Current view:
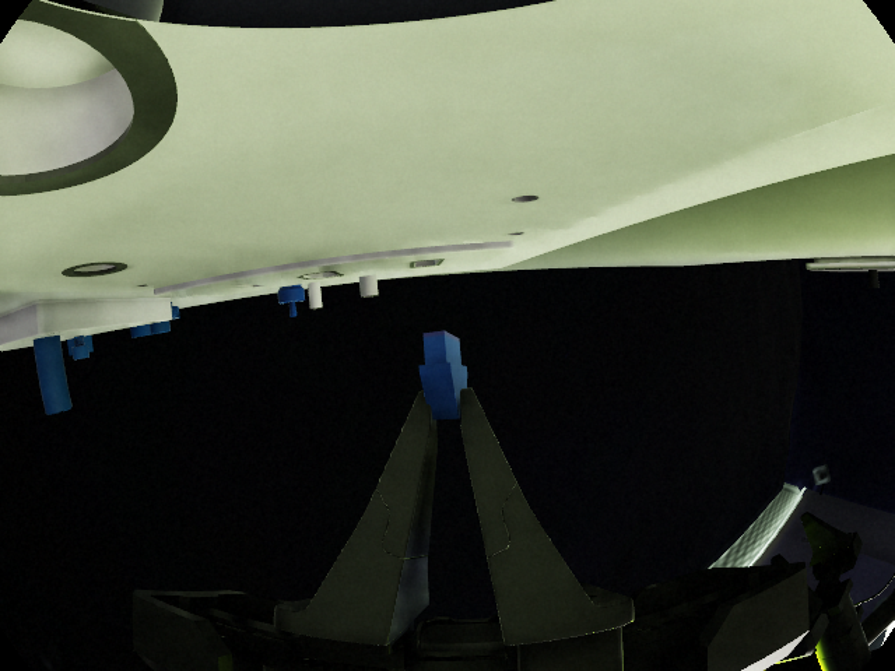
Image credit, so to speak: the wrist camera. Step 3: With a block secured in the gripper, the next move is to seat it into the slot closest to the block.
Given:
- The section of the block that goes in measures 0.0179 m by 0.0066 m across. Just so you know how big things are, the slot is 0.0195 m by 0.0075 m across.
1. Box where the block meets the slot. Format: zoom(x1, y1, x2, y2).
zoom(330, 200, 580, 450)
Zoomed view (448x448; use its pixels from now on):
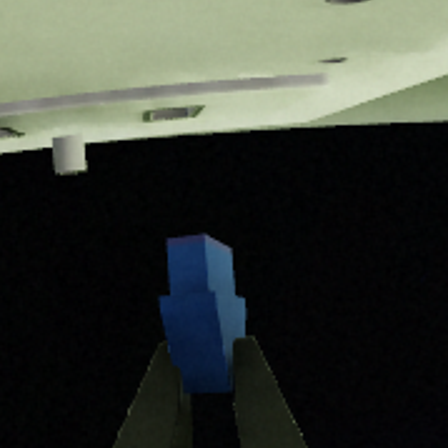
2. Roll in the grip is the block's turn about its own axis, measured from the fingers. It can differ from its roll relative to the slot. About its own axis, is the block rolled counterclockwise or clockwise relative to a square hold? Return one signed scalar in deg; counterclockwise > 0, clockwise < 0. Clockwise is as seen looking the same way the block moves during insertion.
11.8
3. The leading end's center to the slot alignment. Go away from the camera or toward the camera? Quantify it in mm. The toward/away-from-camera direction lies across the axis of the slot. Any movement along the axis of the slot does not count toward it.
Unclear from this view: probably between 2.0 mm toward and 19.0 mm away. A closer look or another angle would help.
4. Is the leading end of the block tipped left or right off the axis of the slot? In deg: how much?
Right, 1.4°
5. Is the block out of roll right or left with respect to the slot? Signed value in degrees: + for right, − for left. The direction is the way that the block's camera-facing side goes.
-20.6
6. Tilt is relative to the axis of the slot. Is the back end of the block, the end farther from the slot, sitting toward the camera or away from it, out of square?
Toward the camera
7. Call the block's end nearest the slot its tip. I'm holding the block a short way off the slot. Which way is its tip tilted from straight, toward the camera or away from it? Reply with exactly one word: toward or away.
away
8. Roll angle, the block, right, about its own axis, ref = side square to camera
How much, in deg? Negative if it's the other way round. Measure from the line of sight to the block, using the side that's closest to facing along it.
-16.0
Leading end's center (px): (200, 243)
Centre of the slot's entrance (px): (172, 114)
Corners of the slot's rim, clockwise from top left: (153, 111), (195, 107), (188, 117), (152, 121)
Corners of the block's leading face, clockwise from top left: (166, 238), (204, 233), (231, 248), (197, 252)
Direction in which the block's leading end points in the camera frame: [-0.08, -0.98, 0.16]
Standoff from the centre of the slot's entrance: 24.2 mm
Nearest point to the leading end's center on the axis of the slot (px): (184, 239)
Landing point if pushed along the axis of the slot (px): (187, 106)
